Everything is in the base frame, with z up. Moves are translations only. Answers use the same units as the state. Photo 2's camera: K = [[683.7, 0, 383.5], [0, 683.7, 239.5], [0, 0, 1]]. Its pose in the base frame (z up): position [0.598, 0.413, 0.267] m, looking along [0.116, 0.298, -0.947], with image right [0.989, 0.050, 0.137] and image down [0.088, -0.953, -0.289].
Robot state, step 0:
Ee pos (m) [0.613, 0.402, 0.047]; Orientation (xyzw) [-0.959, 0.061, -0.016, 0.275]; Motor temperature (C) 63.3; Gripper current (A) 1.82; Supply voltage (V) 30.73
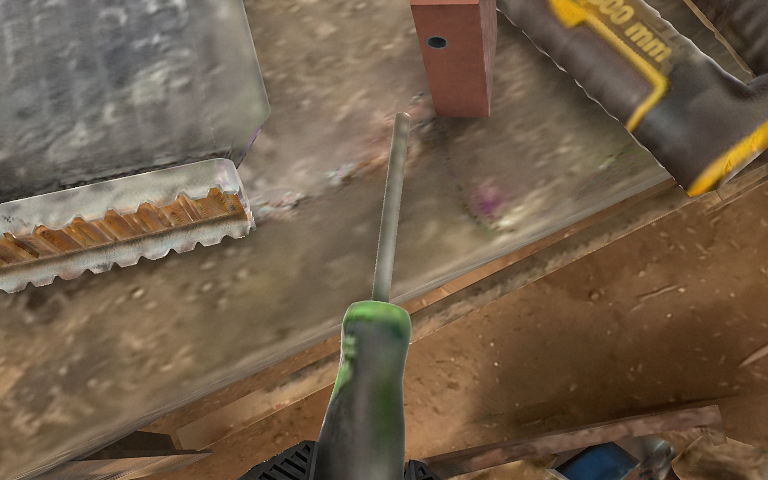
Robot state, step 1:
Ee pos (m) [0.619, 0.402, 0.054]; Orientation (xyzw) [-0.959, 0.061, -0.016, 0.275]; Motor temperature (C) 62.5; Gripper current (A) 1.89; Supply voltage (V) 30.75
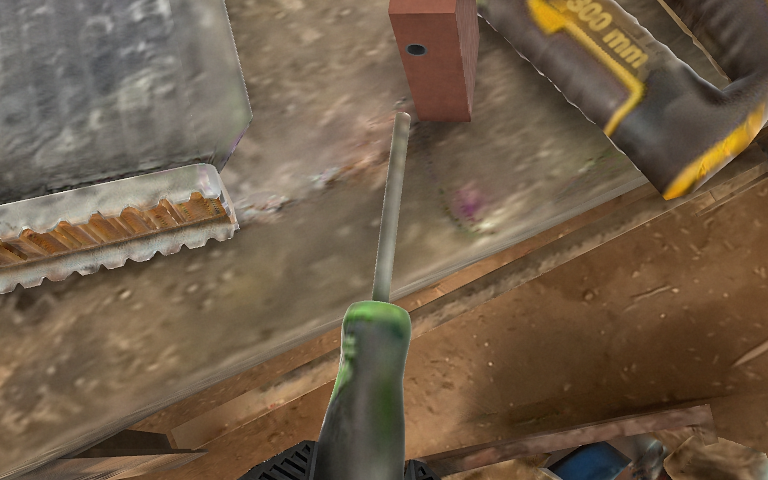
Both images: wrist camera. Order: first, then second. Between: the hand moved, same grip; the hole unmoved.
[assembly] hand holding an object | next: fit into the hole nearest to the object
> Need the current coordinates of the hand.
[0.619, 0.402, 0.054]

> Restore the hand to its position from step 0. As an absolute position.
[0.613, 0.402, 0.047]

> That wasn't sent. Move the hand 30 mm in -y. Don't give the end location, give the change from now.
[0.000, -0.030, 0.000]
